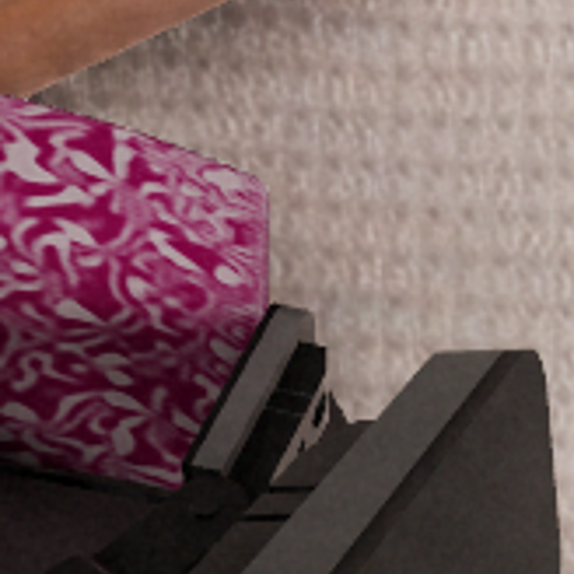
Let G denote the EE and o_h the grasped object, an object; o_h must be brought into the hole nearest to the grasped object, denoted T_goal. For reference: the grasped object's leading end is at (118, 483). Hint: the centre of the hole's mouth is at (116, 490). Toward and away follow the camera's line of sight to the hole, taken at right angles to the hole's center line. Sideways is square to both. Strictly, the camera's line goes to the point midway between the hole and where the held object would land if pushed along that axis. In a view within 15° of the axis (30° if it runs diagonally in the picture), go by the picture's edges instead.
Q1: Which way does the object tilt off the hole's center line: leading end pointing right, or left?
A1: Right

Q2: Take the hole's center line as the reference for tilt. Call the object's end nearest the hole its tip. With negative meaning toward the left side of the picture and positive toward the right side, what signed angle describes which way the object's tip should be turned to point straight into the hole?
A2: -6.9°

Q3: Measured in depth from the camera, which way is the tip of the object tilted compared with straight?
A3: Away from the camera
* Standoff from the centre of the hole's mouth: 2 mm
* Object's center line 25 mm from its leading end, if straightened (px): (137, 365)
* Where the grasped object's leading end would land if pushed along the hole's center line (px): (116, 492)
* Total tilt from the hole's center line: 18.0 deg
